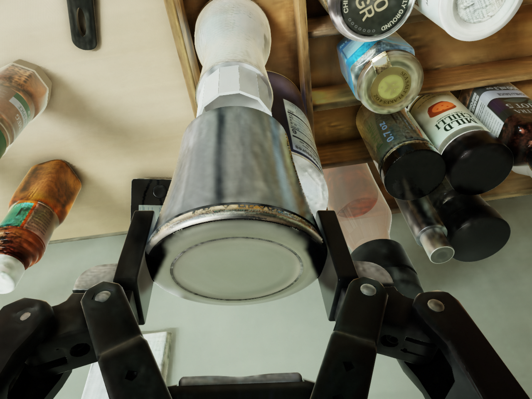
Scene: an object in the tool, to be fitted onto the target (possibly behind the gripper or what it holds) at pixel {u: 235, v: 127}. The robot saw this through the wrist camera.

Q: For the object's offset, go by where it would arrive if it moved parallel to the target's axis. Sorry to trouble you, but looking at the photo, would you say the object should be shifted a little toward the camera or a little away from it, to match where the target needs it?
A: away

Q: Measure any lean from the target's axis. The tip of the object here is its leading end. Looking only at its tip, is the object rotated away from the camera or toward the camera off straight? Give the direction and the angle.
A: Toward the camera, 13.7°

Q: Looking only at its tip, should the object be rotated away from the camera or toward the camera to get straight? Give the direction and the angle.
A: Away from the camera, 13.7°
